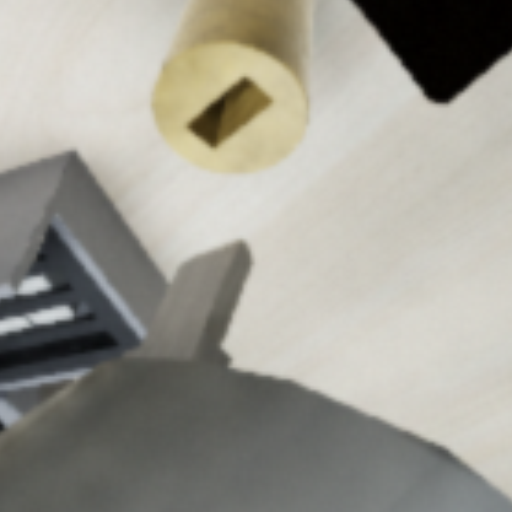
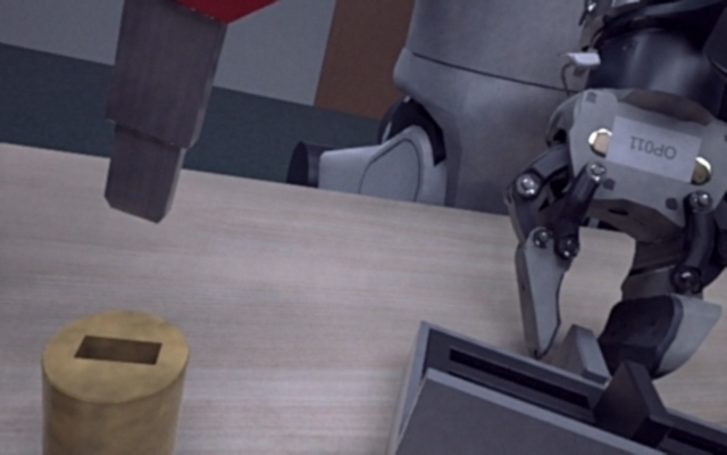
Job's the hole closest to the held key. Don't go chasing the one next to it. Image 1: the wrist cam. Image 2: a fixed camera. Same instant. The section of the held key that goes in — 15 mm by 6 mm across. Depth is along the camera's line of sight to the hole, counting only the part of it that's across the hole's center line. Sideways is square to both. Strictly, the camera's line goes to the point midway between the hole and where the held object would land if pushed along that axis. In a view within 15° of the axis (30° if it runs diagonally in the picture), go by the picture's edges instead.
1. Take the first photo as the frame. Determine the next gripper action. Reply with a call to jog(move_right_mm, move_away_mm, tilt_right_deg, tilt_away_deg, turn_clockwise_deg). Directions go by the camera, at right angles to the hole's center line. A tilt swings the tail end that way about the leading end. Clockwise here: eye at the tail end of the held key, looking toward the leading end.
jog(-3.1, -2.5, 10, -2, -8)
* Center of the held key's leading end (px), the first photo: (221, 249)
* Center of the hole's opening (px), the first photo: (228, 114)
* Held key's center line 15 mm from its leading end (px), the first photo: (188, 326)
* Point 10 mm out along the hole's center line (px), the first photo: (221, 146)
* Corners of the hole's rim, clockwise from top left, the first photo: (184, 126), (245, 74), (275, 101), (213, 149)
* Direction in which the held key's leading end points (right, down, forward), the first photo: [0.31, -0.59, 0.75]
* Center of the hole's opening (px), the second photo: (120, 350)
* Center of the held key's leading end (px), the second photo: (135, 214)
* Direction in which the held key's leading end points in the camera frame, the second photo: [-0.39, 0.79, 0.48]
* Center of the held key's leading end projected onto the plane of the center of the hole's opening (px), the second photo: (126, 338)
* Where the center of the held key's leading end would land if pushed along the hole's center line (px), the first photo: (242, 127)
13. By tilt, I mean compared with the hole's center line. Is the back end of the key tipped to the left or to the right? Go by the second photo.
right
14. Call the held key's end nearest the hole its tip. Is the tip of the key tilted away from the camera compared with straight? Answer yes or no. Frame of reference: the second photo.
yes
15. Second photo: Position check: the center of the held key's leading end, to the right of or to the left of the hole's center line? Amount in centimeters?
Right, 0.11 cm
